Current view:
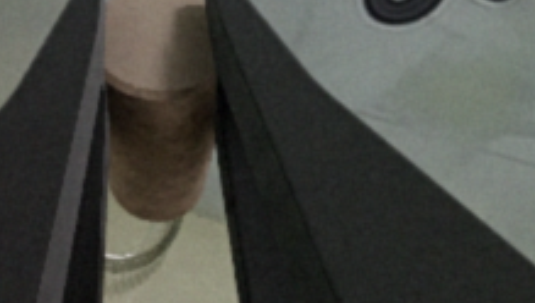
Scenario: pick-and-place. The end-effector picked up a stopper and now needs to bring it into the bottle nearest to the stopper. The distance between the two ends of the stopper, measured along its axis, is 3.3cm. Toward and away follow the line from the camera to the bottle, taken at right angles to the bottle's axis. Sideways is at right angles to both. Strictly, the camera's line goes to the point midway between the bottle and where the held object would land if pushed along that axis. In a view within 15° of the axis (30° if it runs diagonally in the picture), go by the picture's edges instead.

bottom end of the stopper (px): [156, 177]
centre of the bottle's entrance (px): [111, 178]
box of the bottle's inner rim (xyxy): [49, 117, 172, 248]
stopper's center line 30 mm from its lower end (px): [160, 50]
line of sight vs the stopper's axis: 34.9°
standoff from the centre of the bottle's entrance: 2.5 mm
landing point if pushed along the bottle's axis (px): [152, 184]
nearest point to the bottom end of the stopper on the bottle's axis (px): [115, 171]
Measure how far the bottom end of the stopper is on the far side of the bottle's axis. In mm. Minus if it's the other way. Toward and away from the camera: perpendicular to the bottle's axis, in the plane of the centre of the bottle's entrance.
+3.7
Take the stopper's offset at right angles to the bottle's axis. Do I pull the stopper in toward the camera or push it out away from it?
Pull it in toward the camera, 3.7 mm.
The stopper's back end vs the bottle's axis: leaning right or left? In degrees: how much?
left, 18.4°
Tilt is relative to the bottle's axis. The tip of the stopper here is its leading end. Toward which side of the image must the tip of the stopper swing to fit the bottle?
Left
